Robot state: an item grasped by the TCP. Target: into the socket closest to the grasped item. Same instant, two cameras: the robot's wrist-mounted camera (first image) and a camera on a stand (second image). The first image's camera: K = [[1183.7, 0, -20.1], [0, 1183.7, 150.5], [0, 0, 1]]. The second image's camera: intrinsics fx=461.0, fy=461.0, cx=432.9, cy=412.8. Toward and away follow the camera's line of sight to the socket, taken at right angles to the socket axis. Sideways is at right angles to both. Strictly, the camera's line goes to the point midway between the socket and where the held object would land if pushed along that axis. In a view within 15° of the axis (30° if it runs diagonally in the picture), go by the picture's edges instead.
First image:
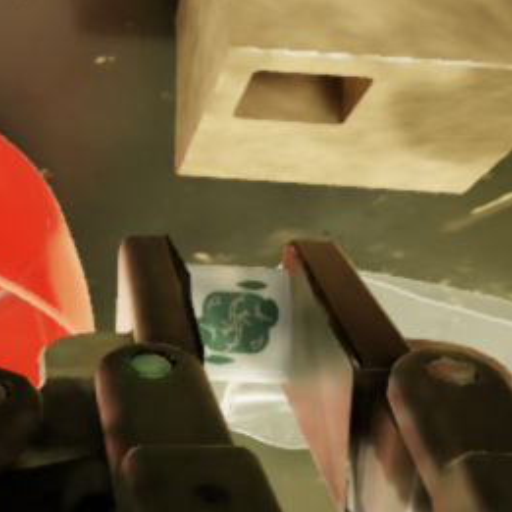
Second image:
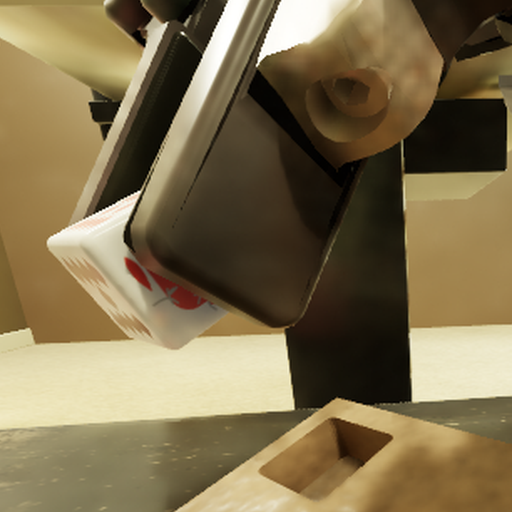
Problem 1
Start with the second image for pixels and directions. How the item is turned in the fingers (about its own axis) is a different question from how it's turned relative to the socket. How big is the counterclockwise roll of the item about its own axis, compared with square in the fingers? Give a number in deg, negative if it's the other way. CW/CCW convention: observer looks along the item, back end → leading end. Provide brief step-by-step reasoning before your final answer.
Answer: Across its leading end, its midline runs from [151, 348] to [239, 285]
Square in the fingers, that would run from [151, 348] to [239, 285]
So it's rolled about 0°
Final answer: 0
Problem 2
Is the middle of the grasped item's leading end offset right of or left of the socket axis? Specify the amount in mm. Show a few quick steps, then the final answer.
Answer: Leading end at [197, 314], socket at [325, 454]
Gap along the axis ≈ 26.3 mm
Pushed straight in, it lands at [269, 454]
Its miss has a component of 50.9 px left
Scale that way ≈ 6.05 px/mm
Offset = 50.9 / 6.05 = 8.4 mm
Final answer: Left, 8.4 mm
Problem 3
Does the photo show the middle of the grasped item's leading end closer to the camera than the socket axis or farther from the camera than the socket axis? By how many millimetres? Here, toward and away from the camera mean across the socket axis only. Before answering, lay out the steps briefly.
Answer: The second image: leading end at [197, 314], socket at [325, 454]
The first image: leading end at [224, 270], socket at [300, 98]
Let g be the gap along the axis, d the offset away from the second image's camera, and s the offset to the right in the second image
s ≈ -8.4 mm
In the second image it looks 26.2 mm out along the axis: 0.85 g + 0.53 d + 0.03 s = 26.2
In the first image it looks 24.7 mm out along the axis: 0.91 g - 0.26 d - 0.32 s = 24.7
Solving: g = 26.4 mm, d = 7.6 mm
Final answer: Farther, 7.6 mm
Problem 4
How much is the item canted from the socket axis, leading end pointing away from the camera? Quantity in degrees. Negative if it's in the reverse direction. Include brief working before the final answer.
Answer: Leading end at [197, 314]
10 mm back along its center line: [150, 251]
If it were straight, that would be at [162, 245]
The difference has a component of 0.7 px closer to the camera
At about 0.8 px/mm, that's 0.7 / 0.8 = 0.9 mm
Its back end leans asin(0.9 / 10) = 5° that way, so its leading end points farther from the camera
Final answer: +5
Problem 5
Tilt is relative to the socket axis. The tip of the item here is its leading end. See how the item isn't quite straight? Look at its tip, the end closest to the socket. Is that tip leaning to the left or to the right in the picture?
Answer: Right
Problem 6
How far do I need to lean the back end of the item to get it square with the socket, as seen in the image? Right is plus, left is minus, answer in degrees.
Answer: 9°
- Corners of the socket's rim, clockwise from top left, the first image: [254, 69], [376, 77], [342, 125], [230, 118]
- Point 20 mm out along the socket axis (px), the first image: [303, 224]
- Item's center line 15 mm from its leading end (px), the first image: [223, 374]
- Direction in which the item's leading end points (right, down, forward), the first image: [0.05, -0.98, 0.19]
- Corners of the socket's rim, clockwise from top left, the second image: [254, 471], [331, 416], [396, 436], [318, 503]
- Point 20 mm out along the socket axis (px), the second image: [279, 347]
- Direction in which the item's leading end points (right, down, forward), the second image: [0.31, 0.71, 0.64]
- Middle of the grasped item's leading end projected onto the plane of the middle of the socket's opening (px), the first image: [224, 106]
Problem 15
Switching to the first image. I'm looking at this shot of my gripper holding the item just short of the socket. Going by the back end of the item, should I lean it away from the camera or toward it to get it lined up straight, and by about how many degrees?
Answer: Toward the camera, 11°
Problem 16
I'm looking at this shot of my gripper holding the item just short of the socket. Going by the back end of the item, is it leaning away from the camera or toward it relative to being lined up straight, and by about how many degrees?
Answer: Away from the camera, 11°
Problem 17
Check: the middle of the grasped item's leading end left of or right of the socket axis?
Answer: Left
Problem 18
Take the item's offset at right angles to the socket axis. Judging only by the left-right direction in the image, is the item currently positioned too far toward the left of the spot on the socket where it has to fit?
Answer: Yes
